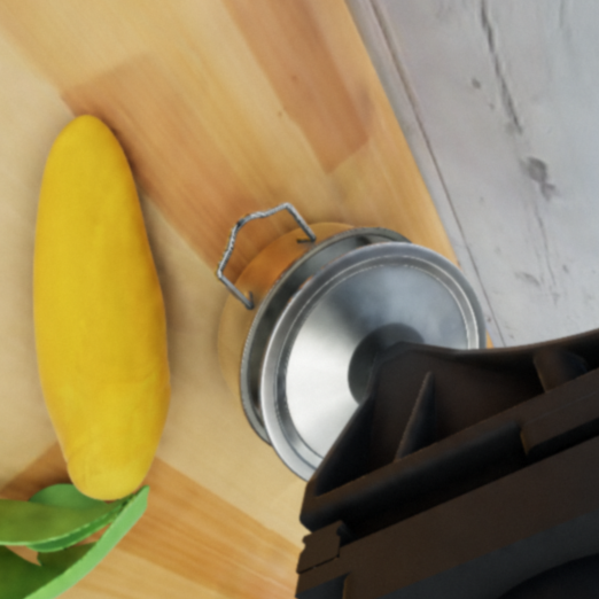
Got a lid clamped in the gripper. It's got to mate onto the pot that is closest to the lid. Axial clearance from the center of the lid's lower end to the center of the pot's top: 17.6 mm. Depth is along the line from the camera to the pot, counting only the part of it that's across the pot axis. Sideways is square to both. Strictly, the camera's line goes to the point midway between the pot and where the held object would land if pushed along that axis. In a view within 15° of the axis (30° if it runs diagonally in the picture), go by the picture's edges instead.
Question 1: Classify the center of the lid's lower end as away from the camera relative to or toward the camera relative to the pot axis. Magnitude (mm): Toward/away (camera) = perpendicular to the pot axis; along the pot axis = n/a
away, 4.2 mm
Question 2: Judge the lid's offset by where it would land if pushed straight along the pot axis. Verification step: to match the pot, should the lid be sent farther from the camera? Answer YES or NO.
NO
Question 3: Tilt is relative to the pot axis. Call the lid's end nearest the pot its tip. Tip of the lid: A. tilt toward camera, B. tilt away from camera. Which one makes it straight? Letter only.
A
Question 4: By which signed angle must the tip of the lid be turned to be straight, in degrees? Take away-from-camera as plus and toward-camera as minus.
-18°
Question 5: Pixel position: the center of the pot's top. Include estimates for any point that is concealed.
(354, 341)
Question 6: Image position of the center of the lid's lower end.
(386, 365)
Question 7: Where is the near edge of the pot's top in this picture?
(270, 289)
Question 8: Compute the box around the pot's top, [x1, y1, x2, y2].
[240, 226, 434, 455]
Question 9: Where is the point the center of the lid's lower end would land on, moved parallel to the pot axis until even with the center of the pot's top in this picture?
(358, 347)
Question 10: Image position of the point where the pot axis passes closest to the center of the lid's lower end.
(382, 358)
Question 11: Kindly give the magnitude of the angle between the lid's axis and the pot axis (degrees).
18 deg
